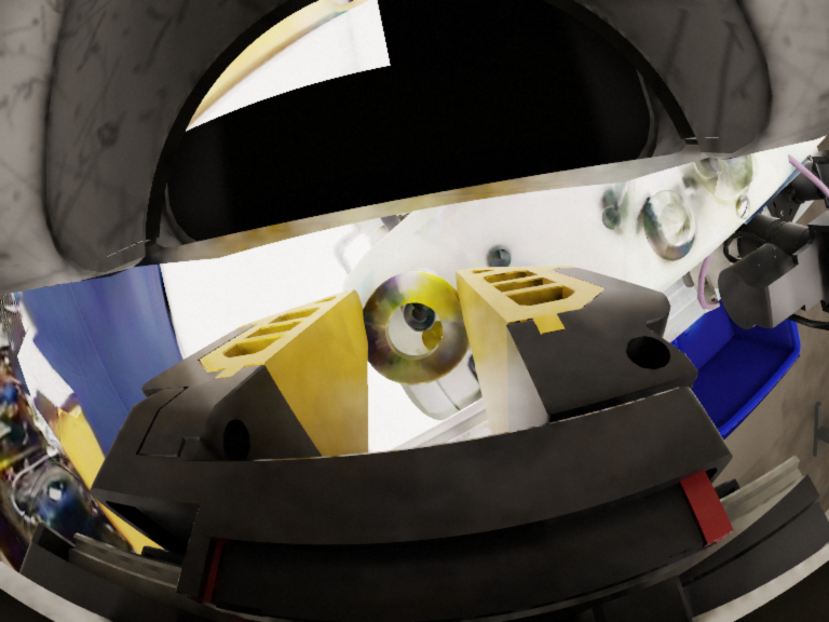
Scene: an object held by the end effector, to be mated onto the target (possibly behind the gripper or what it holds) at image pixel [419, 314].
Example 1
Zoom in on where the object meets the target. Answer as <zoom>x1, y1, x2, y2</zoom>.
<zoom>350, 270, 510, 430</zoom>
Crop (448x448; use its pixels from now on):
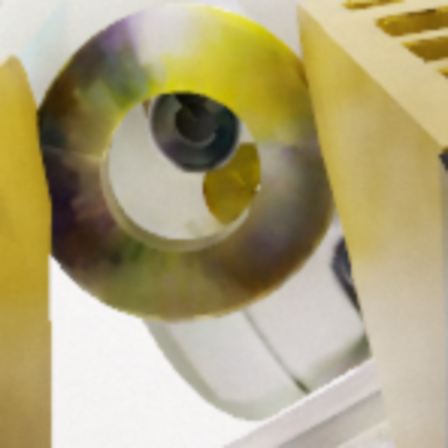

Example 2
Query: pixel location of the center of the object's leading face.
(180, 162)

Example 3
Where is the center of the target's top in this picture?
(195, 125)

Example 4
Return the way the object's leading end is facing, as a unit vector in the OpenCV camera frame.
[0.05, -0.16, 0.99]

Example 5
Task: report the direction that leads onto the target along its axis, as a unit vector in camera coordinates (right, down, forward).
[0.03, -0.14, 0.99]

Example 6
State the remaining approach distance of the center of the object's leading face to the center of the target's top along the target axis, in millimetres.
Hard to tell when looking along the axis: about 0 to 9 mm. A side view would settle it.

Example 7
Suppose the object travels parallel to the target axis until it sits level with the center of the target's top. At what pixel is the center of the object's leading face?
(181, 159)

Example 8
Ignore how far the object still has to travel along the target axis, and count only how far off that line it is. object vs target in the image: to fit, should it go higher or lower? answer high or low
high

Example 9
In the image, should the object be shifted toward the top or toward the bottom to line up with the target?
Toward the top

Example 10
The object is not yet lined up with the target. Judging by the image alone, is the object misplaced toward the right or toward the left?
Toward the left

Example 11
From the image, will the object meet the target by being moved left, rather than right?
No
